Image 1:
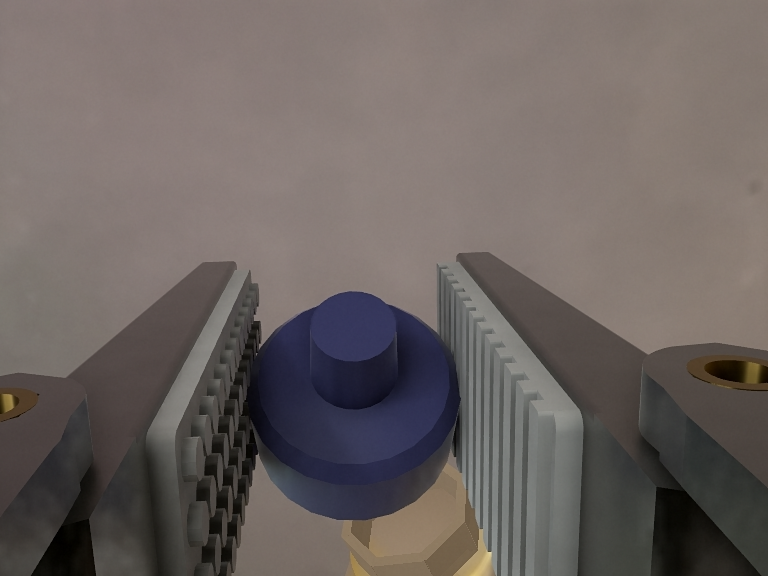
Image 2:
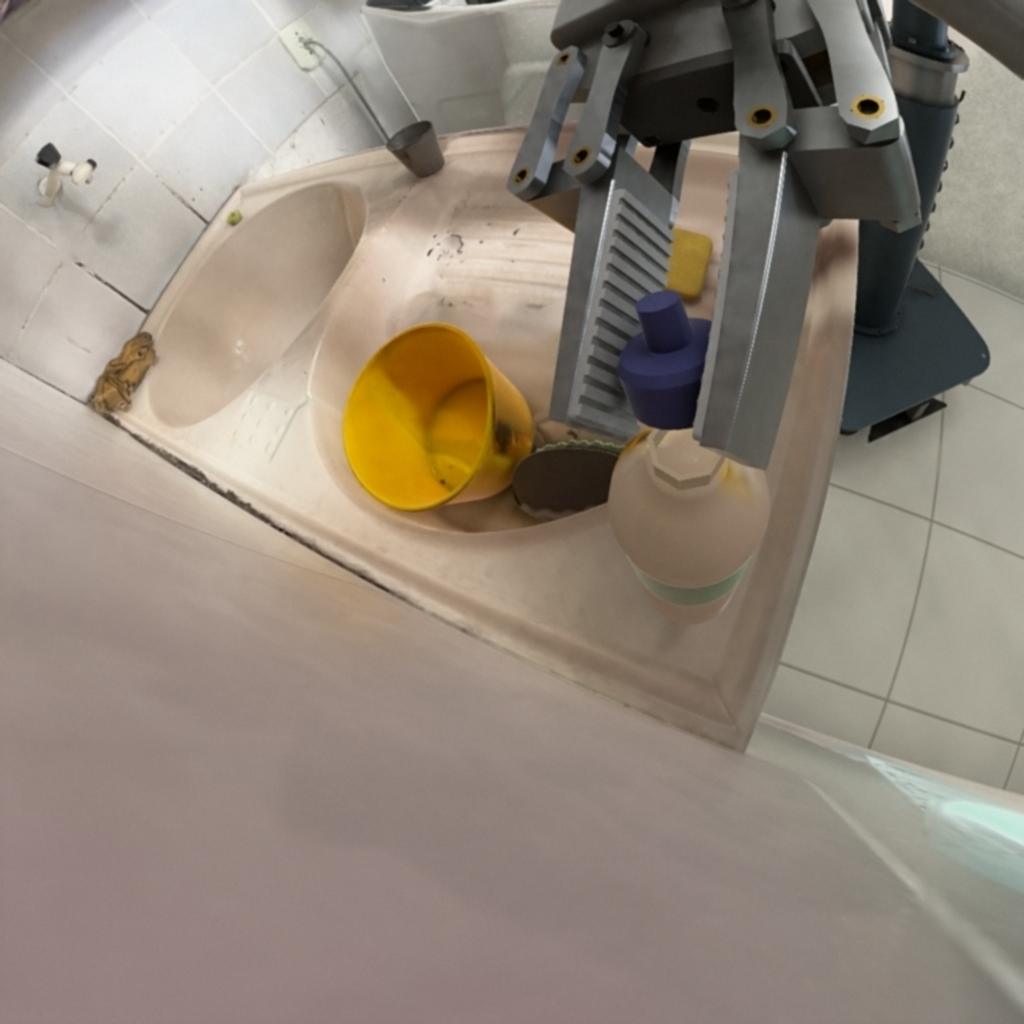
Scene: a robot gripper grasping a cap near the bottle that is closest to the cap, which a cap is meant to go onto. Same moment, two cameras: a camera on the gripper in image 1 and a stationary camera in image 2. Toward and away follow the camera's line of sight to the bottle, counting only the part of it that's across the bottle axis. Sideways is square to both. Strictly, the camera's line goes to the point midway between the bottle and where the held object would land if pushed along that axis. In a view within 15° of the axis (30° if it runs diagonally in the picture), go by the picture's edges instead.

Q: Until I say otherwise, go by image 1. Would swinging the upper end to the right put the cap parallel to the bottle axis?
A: no

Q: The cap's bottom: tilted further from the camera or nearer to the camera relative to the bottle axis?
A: further

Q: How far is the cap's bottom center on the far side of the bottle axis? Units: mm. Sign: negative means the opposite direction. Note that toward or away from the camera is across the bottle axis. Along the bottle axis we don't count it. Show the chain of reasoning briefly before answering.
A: Image 1: bottom at (354, 425), bottle at (404, 506)
Image 2: bottom at (686, 392), bottle at (685, 443)
Let g be the gap along the axis, d the offset away from image 1's camera, and s the offset to the right in image 1
s ≈ -0.6 mm
In image 1 it looks 11.7 mm out along the axis: 0.66 g + 0.75 d = 11.7
In image 2 it looks 10.8 mm out along the axis: 0.43 g - 0.9 d + 0.11 s = 10.8
Solving: g = 20.4 mm, d = -2.3 mm
Final answer: -2.3
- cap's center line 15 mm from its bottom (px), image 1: (353, 361)
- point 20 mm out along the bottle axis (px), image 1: (354, 413)
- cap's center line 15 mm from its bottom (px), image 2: (667, 331)
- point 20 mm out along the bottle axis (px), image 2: (682, 402)
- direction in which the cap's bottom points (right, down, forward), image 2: [0.43, 0.66, 0.62]
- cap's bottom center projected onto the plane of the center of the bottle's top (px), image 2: (689, 434)
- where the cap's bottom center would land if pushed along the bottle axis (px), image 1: (406, 520)

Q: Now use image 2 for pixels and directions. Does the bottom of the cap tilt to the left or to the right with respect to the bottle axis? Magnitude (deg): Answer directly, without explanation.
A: right, 10°

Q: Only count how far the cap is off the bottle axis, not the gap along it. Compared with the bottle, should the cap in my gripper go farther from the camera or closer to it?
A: It should go closer to the camera.

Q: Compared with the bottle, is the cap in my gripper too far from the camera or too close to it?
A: It's too far from the camera.
